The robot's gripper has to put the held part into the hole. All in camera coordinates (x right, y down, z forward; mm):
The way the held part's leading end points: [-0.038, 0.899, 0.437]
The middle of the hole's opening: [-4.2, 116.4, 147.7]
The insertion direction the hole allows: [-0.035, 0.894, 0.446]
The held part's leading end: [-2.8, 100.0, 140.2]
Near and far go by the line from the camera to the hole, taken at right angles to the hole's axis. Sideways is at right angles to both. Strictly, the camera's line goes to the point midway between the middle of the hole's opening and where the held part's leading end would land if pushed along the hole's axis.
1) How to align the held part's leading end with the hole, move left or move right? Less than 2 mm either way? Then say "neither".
neither
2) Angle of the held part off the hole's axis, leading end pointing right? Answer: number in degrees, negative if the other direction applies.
0
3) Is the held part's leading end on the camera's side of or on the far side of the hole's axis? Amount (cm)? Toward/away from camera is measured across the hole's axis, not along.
0.1 cm to the far side
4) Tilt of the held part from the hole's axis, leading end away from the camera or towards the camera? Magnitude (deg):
1° towards
